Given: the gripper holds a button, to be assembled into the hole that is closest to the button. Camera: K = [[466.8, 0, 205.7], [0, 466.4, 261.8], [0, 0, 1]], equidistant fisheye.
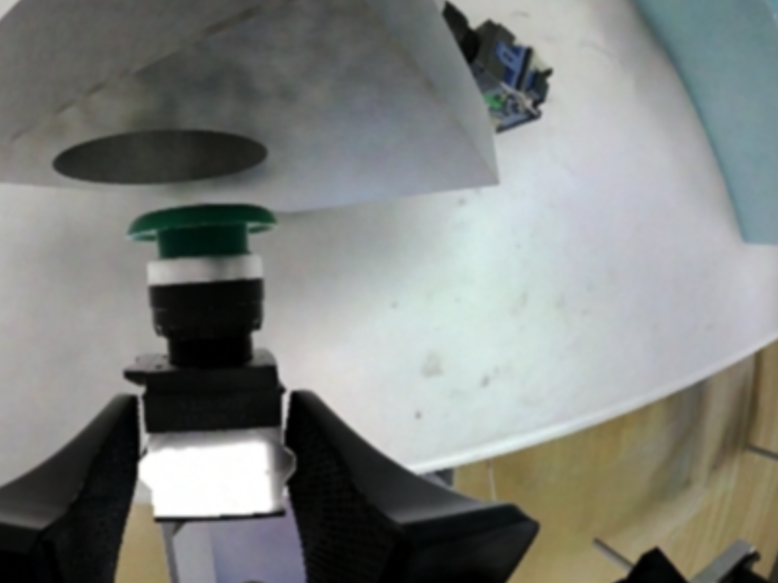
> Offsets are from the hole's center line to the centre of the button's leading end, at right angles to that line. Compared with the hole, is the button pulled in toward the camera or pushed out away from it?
Pushed out

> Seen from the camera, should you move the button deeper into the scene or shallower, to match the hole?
Shallower

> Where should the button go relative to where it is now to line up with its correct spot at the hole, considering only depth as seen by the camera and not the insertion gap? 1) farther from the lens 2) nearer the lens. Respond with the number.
2

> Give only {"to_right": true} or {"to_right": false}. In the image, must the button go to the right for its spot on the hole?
{"to_right": false}
